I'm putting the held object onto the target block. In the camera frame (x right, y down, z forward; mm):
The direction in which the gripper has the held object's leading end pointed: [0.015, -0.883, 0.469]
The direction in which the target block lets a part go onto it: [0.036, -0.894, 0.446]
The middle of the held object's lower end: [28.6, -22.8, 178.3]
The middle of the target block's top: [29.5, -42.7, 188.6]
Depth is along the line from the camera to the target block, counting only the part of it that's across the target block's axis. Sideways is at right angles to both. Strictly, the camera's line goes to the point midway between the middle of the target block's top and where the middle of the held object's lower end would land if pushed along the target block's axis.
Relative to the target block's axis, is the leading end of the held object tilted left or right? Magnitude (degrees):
Left, 1°

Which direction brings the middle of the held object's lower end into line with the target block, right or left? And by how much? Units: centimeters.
0.0 cm

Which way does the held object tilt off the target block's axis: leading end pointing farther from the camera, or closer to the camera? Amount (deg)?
Farther, 1°
